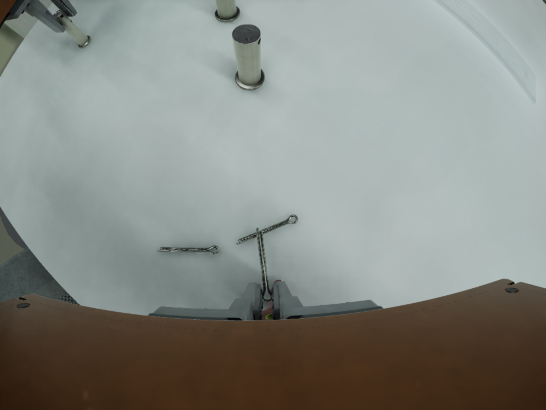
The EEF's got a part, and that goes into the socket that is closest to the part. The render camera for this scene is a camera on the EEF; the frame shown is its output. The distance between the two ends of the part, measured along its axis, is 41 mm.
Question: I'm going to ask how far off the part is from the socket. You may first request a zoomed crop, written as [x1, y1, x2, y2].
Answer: [210, 230, 320, 340]
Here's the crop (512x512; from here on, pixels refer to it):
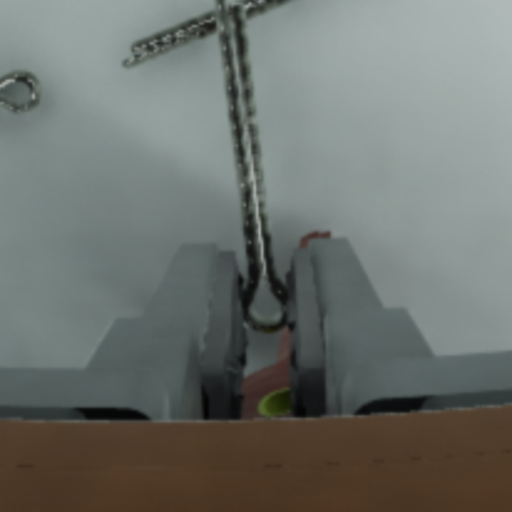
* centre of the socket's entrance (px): [303, 396]
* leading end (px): [270, 332]
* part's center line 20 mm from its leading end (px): [249, 168]
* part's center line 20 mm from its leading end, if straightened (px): [220, 174]
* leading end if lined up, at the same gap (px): [279, 323]
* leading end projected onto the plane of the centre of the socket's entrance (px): [293, 406]

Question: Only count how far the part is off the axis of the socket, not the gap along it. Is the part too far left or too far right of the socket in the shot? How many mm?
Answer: Left, 1.4 mm

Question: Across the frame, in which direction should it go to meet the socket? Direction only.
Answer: right

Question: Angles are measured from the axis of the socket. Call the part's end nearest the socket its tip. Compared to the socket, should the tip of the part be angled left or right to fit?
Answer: Right.

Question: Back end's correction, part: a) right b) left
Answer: b

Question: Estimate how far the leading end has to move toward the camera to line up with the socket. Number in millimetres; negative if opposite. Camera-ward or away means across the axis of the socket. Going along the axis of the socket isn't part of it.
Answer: -2.0
